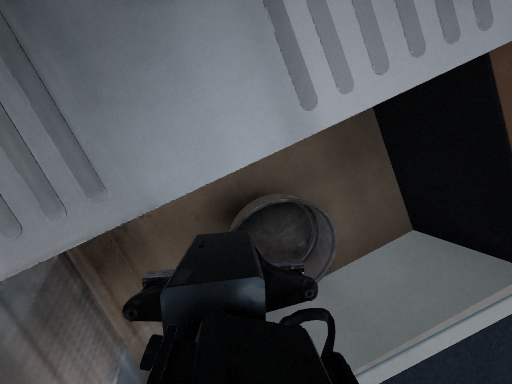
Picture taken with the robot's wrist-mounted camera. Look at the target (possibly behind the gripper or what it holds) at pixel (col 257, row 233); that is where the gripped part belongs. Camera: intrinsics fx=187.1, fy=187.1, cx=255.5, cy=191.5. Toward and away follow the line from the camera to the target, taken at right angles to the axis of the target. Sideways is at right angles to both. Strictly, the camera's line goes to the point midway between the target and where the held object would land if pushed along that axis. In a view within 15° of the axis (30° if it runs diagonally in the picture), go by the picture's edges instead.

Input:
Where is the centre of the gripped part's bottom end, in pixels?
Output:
[274, 236]
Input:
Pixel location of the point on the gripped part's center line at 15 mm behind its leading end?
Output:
[278, 244]
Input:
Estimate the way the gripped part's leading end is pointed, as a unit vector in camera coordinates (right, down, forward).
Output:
[-0.17, -0.29, 0.94]
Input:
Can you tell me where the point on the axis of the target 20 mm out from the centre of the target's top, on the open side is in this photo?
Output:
[259, 240]
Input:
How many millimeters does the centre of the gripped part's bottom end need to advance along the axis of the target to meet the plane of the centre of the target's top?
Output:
Hard to tell from this far: probably 0 to 21 mm. A closer look would settle it.
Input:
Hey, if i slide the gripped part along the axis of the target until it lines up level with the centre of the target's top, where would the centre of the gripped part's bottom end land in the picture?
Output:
[271, 231]
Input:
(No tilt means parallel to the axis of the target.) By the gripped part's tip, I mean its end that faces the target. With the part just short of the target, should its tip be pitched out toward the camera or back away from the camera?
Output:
Back away from the camera
